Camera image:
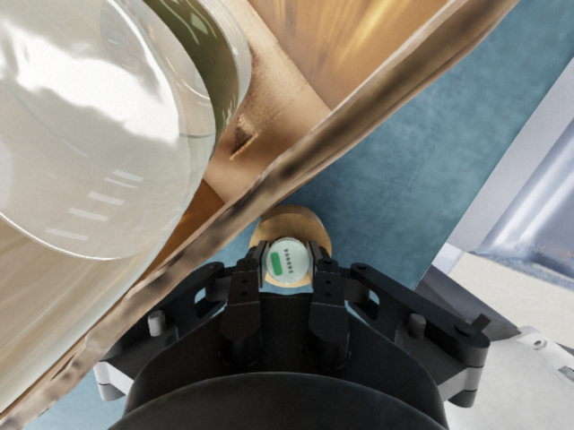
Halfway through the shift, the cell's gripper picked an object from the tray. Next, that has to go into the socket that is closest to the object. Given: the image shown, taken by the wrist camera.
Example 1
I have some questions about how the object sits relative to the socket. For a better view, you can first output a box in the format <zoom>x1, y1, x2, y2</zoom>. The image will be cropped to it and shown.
<zoom>240, 210, 340, 310</zoom>
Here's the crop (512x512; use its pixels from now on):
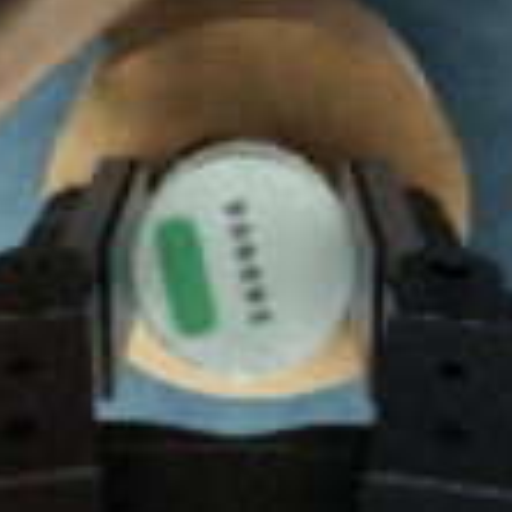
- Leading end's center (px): (243, 242)
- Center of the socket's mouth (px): (256, 222)
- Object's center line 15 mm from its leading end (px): (242, 258)
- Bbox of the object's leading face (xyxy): [140, 138, 347, 347]
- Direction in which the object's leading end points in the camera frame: [0.02, 0.07, 1.00]
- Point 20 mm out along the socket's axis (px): (259, 287)
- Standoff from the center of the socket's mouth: 7.0 mm
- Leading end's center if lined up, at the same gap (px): (257, 243)
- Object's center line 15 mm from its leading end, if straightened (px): (244, 293)
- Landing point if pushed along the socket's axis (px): (243, 221)
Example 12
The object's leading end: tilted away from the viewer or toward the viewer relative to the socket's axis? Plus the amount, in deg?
21 deg away
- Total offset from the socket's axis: 2.2 mm
